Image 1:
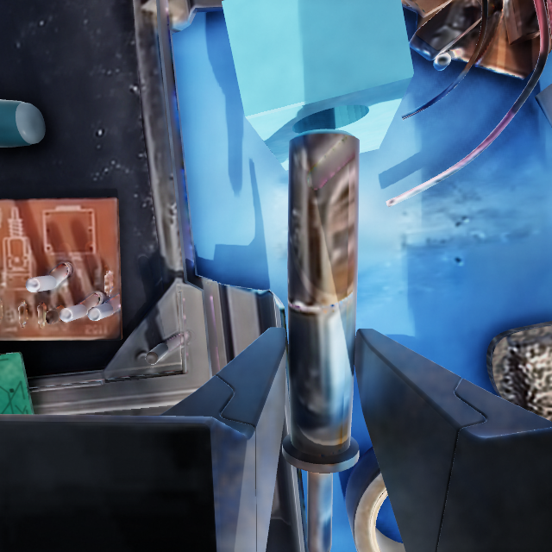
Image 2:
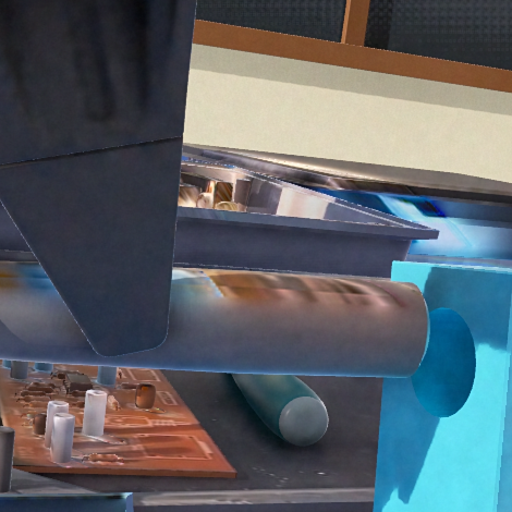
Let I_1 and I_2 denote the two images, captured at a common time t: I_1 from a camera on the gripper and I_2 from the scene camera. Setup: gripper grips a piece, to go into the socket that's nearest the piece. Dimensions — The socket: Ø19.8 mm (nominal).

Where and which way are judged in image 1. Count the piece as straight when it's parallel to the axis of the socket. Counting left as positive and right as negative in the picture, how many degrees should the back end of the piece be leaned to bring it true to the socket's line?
-12°
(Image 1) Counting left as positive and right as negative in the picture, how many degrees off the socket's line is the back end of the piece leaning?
12°
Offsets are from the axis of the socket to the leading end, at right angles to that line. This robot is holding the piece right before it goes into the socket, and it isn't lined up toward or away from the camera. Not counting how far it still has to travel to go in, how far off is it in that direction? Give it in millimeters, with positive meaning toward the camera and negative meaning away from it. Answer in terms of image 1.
+5.6 mm
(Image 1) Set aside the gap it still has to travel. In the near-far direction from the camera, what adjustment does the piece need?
Move it farther from the camera.
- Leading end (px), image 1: (323, 135)
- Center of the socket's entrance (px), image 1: (330, 120)
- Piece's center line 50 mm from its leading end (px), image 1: (321, 337)
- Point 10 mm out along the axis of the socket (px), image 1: (337, 159)
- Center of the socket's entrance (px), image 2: (441, 362)
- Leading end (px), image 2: (415, 330)
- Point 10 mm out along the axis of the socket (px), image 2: (395, 362)
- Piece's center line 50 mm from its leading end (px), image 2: (138, 316)
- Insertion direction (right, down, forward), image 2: [0.86, 0.02, 0.51]
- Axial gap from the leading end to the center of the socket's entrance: 4.7 mm
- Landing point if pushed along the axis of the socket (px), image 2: (436, 330)
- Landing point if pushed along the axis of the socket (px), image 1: (320, 116)
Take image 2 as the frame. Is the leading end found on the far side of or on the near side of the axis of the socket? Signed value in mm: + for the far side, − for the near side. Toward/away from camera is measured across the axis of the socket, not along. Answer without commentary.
+1.7
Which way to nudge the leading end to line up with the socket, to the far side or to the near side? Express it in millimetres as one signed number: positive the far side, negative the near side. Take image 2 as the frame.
-1.7
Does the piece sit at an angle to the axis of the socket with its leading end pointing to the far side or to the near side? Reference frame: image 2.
Near side
